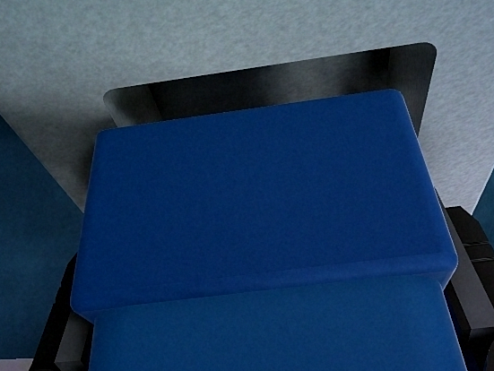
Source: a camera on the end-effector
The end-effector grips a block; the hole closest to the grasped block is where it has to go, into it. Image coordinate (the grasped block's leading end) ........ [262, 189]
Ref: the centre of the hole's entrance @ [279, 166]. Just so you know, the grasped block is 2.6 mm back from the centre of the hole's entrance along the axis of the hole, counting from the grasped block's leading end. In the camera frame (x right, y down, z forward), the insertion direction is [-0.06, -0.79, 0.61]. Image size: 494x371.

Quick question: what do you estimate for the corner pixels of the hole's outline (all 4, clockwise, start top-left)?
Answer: [97, 91], [440, 39], [400, 215], [182, 243]

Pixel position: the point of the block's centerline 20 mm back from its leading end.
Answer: [269, 261]

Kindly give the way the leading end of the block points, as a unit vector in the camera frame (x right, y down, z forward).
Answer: [-0.06, -0.81, 0.58]

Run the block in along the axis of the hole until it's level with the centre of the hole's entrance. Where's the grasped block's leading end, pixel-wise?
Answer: [261, 181]

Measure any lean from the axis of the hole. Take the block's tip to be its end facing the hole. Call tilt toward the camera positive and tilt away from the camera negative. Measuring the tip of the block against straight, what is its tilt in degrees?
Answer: +2°

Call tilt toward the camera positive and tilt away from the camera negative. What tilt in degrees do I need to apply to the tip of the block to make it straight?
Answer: -2°

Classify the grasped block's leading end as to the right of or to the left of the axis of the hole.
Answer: left

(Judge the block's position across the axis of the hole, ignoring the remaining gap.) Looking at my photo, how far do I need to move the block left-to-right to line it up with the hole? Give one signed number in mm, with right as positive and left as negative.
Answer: +5.1 mm

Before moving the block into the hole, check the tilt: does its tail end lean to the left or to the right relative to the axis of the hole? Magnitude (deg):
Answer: 0 deg

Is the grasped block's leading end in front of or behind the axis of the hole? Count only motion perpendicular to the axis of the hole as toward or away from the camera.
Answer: behind

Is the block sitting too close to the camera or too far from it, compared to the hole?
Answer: Too far

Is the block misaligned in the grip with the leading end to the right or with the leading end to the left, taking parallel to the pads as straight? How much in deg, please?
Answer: 1 deg left
